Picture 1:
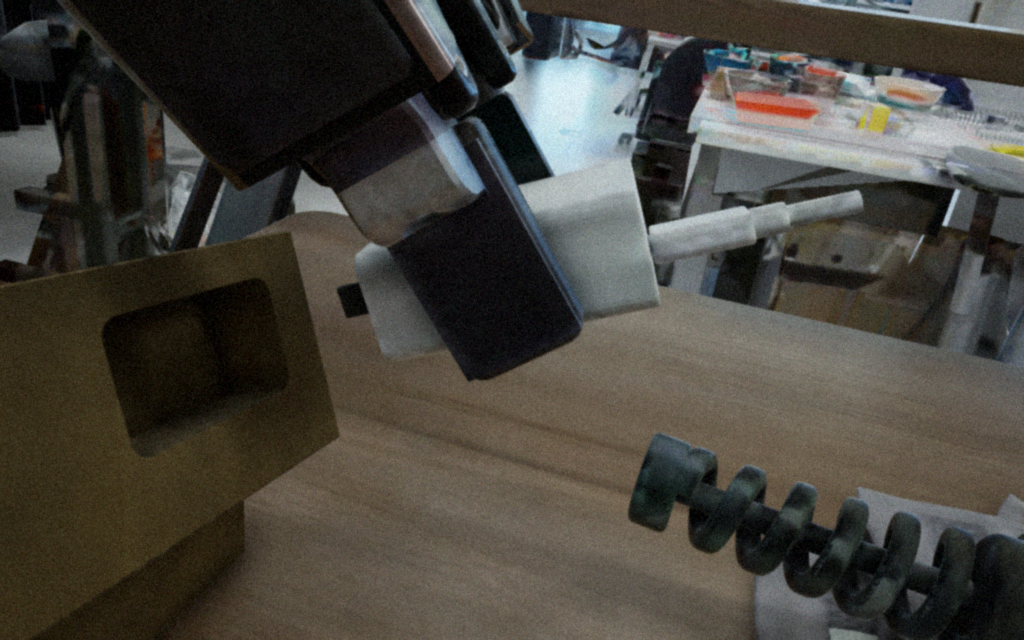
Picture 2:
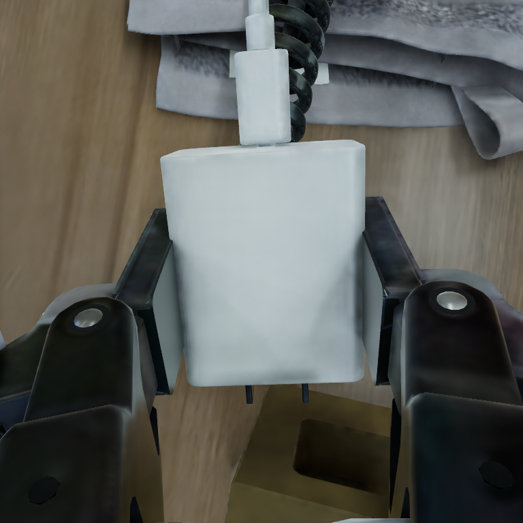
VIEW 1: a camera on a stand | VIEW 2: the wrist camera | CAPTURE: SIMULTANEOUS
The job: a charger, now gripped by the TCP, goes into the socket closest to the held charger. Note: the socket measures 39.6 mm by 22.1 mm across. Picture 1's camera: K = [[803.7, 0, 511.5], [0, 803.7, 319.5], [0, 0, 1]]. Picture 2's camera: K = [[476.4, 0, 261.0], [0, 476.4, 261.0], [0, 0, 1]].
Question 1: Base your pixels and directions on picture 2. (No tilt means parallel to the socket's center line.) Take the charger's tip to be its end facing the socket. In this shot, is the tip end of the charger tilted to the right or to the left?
It's tilted to the right.

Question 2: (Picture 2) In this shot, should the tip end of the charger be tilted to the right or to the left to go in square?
It should be tilted to the left.

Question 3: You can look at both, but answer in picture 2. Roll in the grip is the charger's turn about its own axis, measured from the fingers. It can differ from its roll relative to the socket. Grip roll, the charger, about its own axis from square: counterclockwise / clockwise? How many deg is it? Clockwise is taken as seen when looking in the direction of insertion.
Clockwise, 1°

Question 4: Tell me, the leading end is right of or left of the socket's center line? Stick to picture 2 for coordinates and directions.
Left

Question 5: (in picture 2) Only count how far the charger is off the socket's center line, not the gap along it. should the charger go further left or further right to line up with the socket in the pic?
further right

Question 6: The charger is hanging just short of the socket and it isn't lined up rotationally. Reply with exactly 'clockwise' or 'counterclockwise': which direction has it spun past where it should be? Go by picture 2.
counterclockwise

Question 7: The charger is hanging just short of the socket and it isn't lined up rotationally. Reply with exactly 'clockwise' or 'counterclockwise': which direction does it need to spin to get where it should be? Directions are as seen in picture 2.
clockwise

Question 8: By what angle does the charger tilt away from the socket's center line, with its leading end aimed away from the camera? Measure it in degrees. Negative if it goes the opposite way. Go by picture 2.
+3

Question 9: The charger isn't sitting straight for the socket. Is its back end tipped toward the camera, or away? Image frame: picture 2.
Toward
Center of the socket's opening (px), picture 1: x=208, y=358
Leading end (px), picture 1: x=352, y=292
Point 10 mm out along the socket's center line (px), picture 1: x=256, y=351
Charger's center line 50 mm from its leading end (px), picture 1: x=610, y=232
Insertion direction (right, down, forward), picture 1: [-0.92, 0.13, 0.36]
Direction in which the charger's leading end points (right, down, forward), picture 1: [-0.96, 0.21, 0.19]
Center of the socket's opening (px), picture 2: x=377, y=461
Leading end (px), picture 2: x=277, y=396
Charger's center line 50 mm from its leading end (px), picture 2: x=264, y=178
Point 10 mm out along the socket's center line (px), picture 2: x=386, y=426
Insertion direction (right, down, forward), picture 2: [-0.13, 0.95, 0.29]
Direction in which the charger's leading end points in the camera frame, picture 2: [0.06, 0.95, 0.29]
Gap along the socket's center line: 14.1 mm
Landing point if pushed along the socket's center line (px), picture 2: x=269, y=447
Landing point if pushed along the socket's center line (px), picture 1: x=291, y=302
